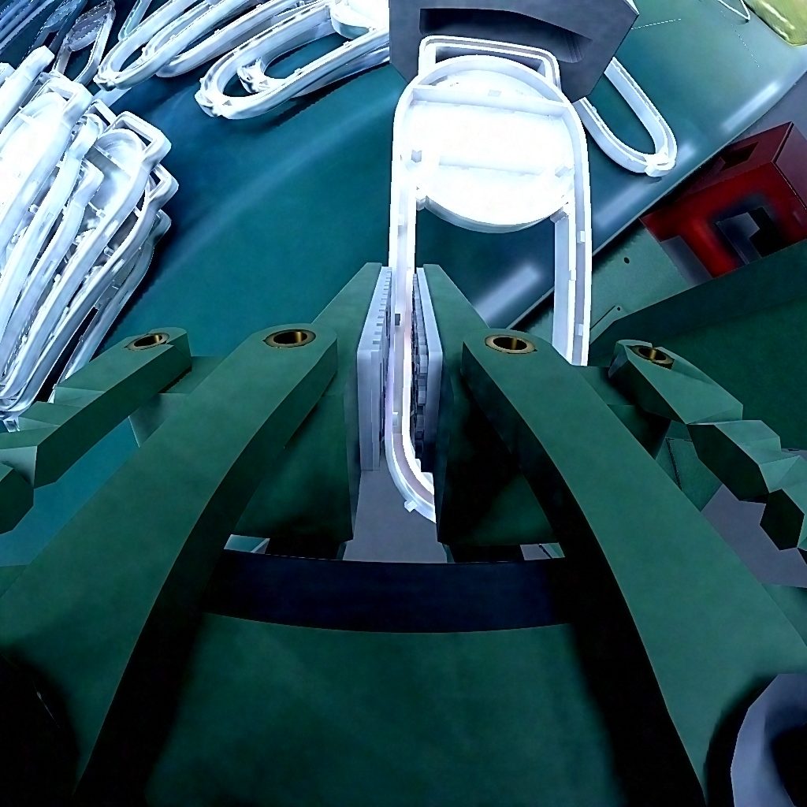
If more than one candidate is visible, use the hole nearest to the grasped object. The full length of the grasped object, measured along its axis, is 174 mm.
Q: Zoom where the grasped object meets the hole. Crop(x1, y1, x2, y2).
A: crop(270, 0, 700, 430)
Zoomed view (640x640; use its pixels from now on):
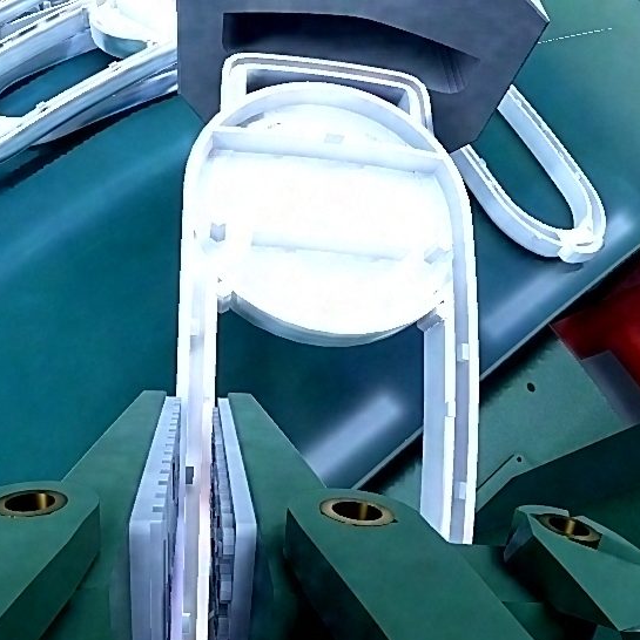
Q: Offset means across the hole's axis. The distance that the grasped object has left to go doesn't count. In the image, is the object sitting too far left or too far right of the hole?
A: Left
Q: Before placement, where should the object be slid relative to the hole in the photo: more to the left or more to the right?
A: It should be slid more to the right.
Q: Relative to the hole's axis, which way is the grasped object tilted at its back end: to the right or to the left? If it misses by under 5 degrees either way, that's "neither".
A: neither
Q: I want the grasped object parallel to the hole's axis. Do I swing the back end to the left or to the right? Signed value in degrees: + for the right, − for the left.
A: +1
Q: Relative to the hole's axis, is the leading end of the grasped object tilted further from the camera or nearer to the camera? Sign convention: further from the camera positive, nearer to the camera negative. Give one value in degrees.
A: -12
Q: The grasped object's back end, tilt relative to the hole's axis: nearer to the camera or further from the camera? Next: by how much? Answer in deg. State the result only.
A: further, 12 degrees
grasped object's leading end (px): [323, 72]
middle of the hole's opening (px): [353, 45]
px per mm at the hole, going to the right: 4.0
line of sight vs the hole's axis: 36 degrees
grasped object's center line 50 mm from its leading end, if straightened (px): [332, 219]
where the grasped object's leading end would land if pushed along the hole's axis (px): [321, 47]
